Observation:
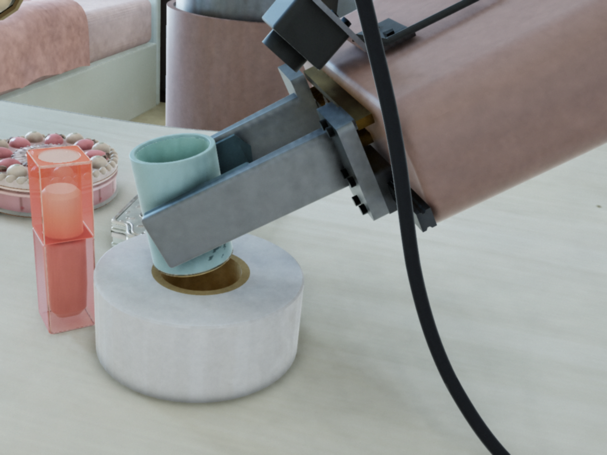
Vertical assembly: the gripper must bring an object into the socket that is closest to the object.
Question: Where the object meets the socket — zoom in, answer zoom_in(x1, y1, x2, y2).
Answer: zoom_in(50, 100, 300, 350)
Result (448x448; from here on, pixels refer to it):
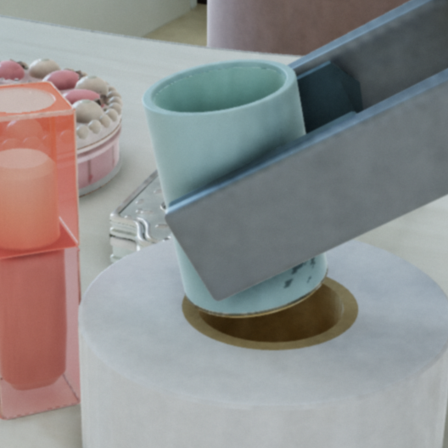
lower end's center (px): [257, 282]
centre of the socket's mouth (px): [271, 305]
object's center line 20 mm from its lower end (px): [242, 203]
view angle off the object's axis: 62 deg
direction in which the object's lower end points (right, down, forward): [0.10, 0.88, 0.46]
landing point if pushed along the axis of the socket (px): [256, 305]

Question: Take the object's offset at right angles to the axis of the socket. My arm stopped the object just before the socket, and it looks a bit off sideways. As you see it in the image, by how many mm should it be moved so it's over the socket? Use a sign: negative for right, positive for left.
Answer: -3.2 mm

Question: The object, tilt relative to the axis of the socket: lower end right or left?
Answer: right

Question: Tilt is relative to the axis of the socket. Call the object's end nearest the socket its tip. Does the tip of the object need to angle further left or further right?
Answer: Further left
